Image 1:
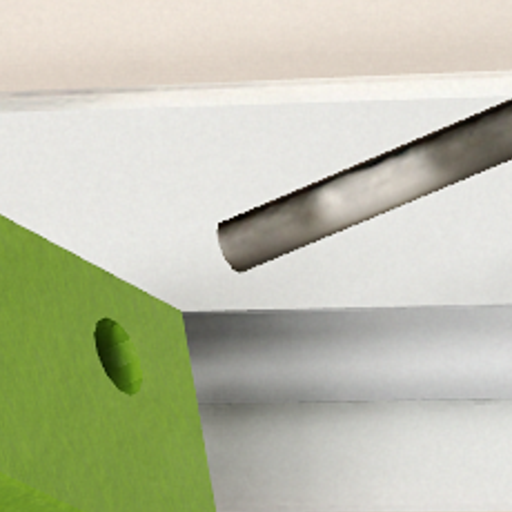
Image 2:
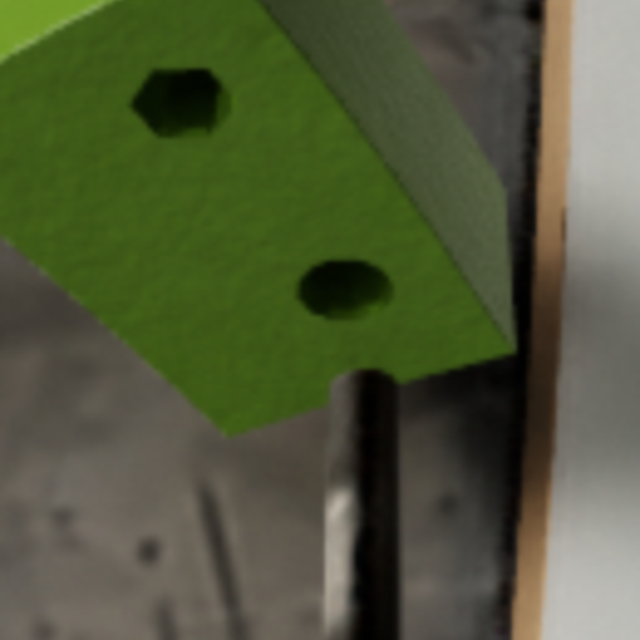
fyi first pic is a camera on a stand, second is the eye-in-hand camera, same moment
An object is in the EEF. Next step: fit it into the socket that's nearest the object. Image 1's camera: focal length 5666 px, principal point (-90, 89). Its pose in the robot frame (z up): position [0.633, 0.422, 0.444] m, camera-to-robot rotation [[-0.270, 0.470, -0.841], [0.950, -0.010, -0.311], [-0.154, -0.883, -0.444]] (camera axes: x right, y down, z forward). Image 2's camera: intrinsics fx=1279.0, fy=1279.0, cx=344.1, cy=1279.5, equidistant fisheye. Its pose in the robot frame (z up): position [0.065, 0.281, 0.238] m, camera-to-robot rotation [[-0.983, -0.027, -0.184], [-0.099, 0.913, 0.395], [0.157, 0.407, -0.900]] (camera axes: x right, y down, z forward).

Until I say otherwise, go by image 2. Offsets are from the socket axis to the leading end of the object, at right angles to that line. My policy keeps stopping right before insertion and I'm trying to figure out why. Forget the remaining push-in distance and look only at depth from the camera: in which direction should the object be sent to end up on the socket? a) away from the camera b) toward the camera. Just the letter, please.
a
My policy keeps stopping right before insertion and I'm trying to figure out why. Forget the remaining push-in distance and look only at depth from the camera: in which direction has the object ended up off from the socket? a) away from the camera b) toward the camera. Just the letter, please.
b
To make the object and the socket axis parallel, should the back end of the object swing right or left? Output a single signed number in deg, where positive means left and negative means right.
0
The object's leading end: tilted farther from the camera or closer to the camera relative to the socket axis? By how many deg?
2 degrees closer
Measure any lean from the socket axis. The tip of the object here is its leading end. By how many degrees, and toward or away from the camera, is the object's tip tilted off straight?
2 degrees, toward the camera.
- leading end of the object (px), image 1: (231, 247)
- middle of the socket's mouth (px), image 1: (118, 356)
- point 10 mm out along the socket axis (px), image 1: (184, 326)
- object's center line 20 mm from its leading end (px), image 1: (370, 188)
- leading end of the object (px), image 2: (364, 389)
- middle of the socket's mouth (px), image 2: (345, 290)
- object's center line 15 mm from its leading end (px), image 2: (363, 509)
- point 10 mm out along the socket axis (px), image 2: (343, 352)
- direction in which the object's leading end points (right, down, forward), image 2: [0.01, -1.00, -0.01]
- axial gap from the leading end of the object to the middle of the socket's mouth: 0.021 m
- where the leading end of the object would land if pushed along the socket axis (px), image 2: (368, 252)
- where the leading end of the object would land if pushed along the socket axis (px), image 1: (92, 310)
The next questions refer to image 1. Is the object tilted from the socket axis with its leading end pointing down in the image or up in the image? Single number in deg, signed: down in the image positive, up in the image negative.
-1
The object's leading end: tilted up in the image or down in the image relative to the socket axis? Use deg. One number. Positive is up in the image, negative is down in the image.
+1
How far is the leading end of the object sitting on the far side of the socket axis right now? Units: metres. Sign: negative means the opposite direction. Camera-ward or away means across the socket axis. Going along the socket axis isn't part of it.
-0.001
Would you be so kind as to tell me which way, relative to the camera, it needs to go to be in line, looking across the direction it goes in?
Away from the camera
